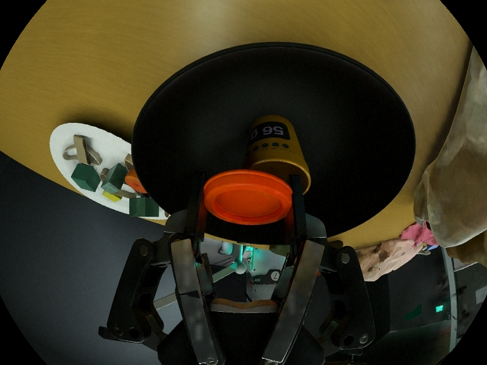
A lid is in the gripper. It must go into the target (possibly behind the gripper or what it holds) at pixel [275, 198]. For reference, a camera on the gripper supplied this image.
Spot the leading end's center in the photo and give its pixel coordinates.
(248, 196)

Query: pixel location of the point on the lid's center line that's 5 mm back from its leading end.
(247, 203)

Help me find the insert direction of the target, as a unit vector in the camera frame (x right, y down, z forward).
[0.08, -0.81, 0.58]

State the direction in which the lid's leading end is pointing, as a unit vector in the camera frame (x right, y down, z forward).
[0.07, -0.81, 0.58]

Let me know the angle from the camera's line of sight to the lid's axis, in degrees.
59°

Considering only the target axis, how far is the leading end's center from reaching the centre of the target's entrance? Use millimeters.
1 mm

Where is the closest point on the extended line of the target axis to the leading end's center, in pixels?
(275, 200)

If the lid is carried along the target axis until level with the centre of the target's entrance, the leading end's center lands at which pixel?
(248, 194)

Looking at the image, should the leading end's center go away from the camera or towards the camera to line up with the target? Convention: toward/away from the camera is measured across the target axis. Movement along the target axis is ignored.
Away

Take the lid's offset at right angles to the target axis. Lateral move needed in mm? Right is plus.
16 mm

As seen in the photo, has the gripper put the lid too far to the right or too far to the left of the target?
It has put it too far to the left.
